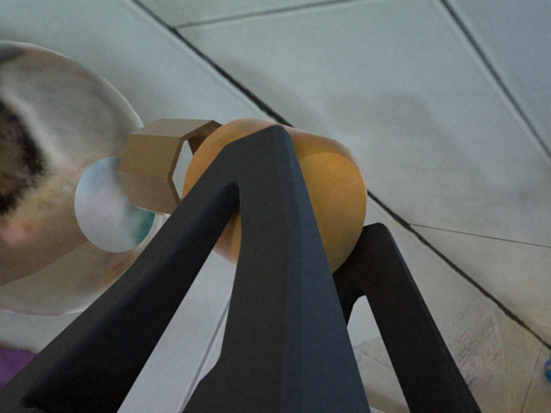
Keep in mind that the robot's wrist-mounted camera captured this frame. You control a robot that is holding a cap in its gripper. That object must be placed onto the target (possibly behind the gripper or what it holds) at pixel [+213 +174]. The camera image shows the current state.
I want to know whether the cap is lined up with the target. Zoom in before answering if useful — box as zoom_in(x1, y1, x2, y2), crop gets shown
zoom_in(110, 0, 430, 320)
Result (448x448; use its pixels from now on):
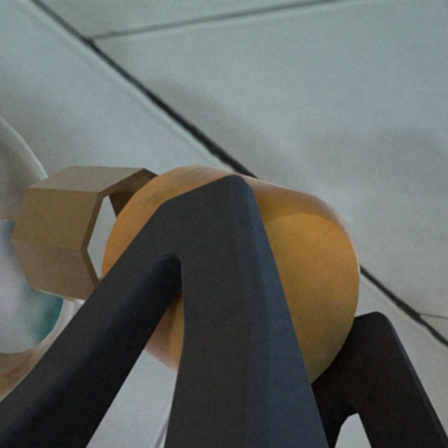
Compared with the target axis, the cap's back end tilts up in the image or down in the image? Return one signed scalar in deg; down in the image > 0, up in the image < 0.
11
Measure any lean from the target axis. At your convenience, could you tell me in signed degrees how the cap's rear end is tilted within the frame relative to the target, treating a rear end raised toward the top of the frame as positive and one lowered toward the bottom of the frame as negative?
-11°
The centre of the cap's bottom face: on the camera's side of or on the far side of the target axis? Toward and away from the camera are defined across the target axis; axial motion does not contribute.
camera's side
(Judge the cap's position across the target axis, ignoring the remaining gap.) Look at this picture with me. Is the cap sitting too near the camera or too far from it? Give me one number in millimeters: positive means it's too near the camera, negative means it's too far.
+3.1 mm
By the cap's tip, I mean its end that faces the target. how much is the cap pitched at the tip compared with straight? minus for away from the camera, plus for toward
-5°
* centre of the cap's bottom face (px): (188, 262)
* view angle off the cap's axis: 37°
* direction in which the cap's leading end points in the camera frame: [-0.57, -0.30, 0.76]
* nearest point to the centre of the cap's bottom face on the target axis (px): (203, 253)
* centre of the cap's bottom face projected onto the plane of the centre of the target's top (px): (130, 253)
